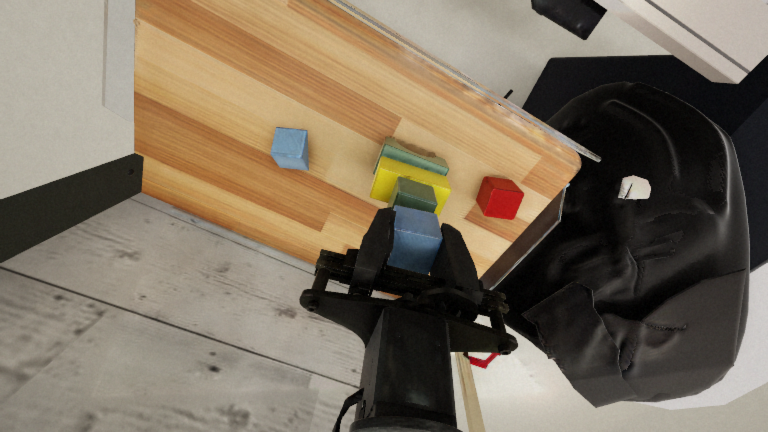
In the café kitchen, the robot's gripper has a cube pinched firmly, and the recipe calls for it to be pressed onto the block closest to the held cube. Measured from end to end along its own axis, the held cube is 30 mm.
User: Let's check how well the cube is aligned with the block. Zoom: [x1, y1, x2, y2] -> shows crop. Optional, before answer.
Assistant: [350, 170, 460, 280]
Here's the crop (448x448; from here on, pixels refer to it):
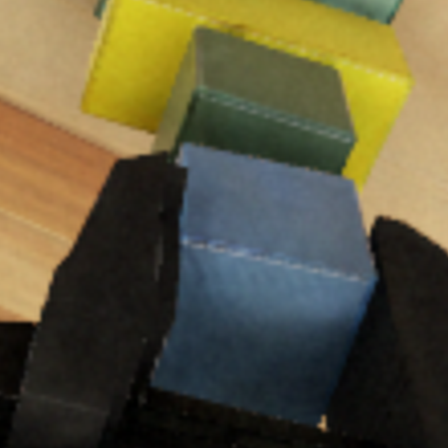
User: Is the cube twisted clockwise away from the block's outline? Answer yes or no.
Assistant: No
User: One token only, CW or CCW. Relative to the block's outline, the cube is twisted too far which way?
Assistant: CCW
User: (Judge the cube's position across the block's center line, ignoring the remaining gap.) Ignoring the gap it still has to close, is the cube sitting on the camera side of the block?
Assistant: No
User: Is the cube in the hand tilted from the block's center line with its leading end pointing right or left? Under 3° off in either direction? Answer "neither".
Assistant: neither
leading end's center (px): (246, 231)
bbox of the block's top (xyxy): [141, 86, 361, 276]
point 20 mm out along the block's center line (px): (252, 247)
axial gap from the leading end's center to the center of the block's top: 8.5 mm
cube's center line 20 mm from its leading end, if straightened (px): (251, 300)
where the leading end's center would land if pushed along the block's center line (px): (245, 206)
